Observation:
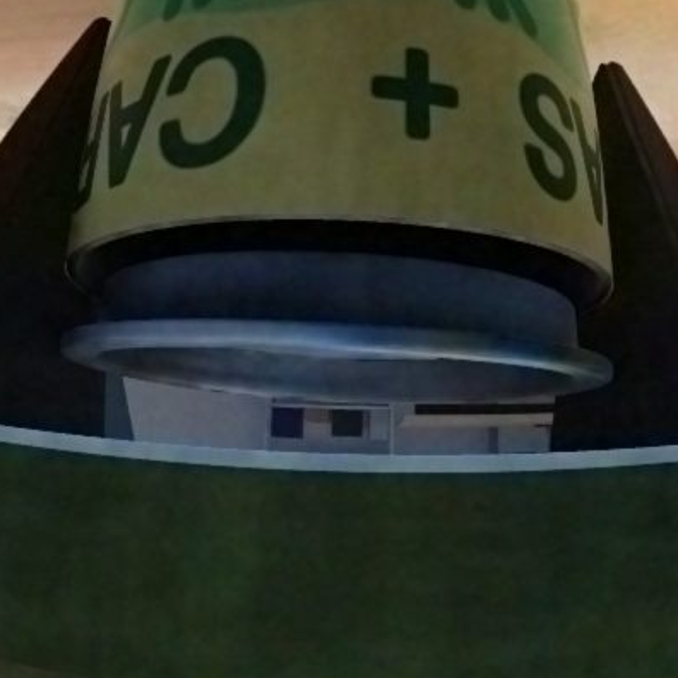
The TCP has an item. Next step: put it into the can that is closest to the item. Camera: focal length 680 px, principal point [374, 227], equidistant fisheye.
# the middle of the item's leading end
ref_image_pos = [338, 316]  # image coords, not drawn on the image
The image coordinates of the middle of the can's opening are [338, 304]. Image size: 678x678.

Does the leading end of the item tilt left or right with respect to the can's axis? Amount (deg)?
1.0° right
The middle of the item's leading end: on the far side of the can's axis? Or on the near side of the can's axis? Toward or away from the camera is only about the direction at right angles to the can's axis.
Far side
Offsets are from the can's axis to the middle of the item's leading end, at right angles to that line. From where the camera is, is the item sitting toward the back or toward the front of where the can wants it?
back
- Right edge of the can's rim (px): [585, 308]
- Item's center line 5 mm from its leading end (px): [336, 355]
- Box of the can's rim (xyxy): [76, 219, 602, 343]
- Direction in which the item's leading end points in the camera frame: [0.04, -0.95, 0.32]
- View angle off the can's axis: 78.1°
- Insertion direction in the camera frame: [0.02, -0.95, 0.32]
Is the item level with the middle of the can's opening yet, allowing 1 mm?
Yes
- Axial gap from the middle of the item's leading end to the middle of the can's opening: 0.7 mm
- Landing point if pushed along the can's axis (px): [338, 311]
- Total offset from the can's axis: 4.2 mm
